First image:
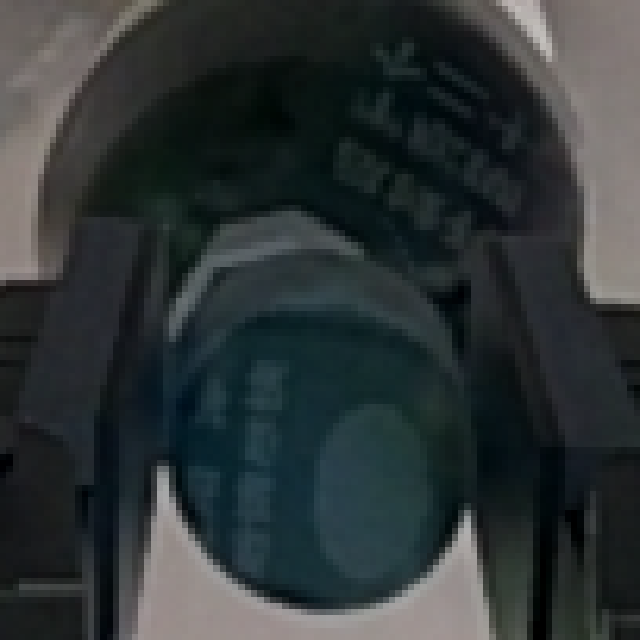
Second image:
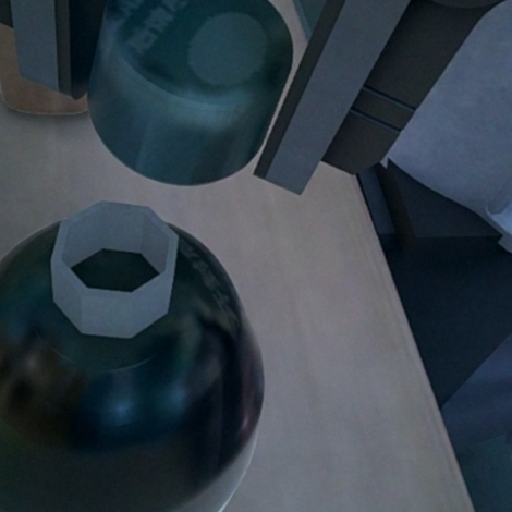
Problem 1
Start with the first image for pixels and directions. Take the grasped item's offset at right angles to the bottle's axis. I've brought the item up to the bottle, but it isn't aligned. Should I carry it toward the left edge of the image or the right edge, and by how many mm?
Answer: The left edge, 4.7 mm

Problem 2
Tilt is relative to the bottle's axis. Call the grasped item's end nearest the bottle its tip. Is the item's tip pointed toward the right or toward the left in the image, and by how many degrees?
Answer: Toward the left, 6°

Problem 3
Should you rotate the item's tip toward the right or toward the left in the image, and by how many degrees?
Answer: Toward the right, 6°

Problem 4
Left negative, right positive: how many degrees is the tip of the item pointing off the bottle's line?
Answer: -6°

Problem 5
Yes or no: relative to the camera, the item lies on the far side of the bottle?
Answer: No

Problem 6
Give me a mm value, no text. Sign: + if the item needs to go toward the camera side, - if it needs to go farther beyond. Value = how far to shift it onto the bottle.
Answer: -5.7
